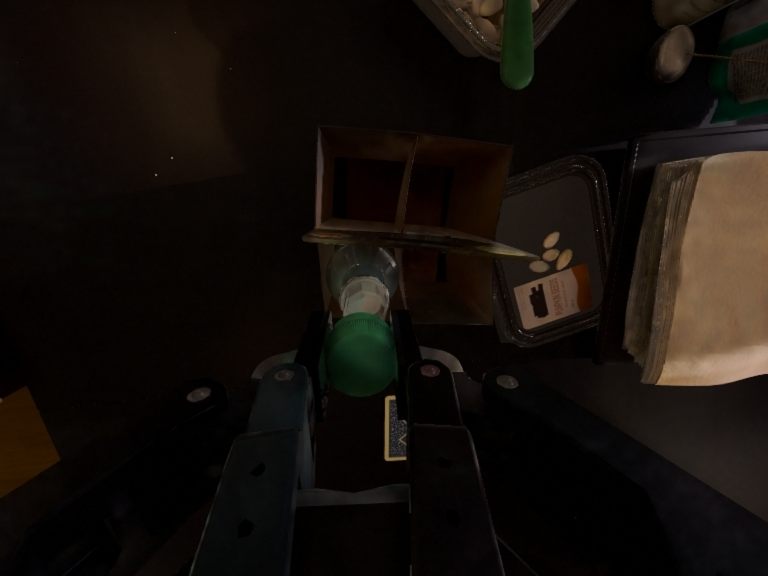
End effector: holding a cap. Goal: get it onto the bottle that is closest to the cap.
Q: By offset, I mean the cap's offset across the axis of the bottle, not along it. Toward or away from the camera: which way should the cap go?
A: Toward the camera

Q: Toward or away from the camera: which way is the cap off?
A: Away from the camera

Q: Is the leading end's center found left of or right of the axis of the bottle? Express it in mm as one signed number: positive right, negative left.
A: -2.3
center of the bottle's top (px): (365, 311)
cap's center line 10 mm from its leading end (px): (361, 353)
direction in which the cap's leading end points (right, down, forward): [-0.06, -0.28, 0.96]
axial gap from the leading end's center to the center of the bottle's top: 22.5 mm
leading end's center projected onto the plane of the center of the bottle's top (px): (360, 320)
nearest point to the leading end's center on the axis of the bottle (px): (366, 331)
